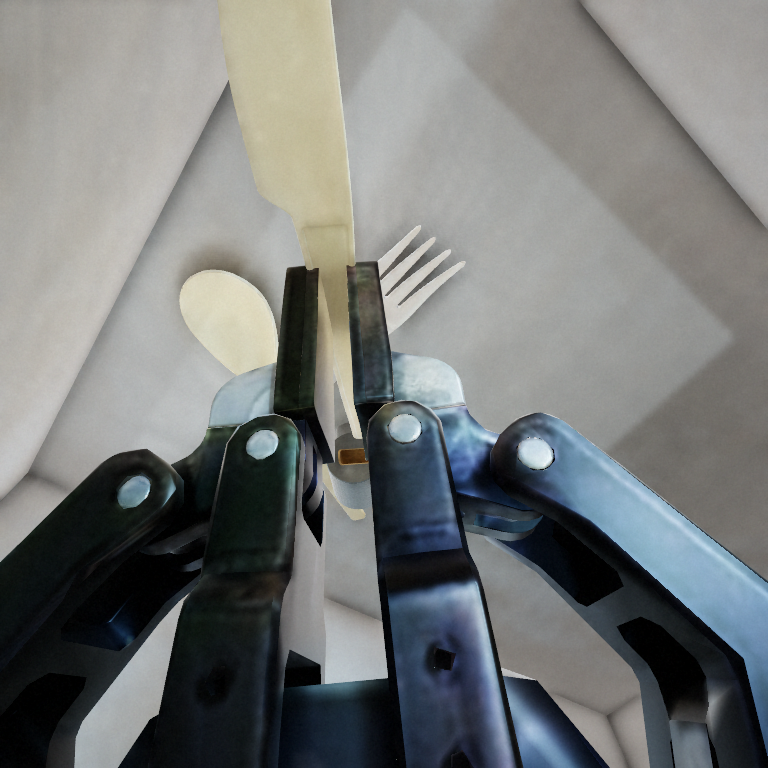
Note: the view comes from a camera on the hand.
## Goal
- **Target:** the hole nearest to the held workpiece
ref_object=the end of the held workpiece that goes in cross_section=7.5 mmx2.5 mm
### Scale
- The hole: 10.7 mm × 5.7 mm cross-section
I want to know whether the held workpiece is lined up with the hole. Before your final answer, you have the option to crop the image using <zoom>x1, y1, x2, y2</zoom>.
<zoom>310, 380, 410, 480</zoom>
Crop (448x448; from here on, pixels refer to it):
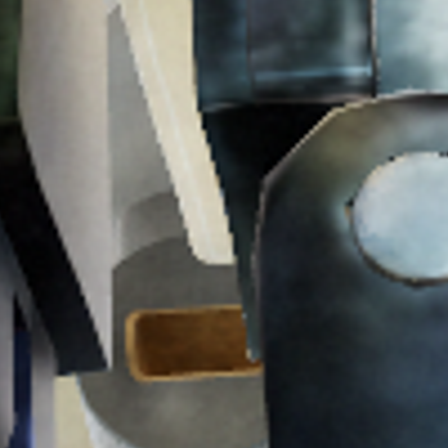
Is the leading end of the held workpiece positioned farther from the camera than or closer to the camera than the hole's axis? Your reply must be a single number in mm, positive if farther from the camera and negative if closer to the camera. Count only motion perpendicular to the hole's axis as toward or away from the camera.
0
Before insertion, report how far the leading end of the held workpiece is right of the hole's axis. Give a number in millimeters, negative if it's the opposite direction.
4
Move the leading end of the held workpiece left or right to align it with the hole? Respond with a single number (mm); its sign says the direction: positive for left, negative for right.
4
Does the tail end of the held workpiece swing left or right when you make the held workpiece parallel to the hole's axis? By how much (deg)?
Right, 2°
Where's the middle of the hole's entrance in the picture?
(199, 342)
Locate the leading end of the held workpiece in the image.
(238, 250)
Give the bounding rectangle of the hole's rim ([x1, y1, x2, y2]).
[133, 306, 265, 378]
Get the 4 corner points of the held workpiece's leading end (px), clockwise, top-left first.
(193, 240), (282, 232), (284, 260), (194, 268)
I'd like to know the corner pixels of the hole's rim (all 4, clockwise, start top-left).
(133, 315), (261, 306), (265, 368), (134, 378)
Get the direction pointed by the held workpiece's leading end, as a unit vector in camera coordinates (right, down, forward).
[0.05, 0.57, 0.82]
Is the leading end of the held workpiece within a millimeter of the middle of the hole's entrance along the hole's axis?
No
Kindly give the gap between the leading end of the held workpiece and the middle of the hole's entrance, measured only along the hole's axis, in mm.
14 mm
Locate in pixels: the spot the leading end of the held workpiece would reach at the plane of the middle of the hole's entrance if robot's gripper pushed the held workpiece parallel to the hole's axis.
(247, 335)
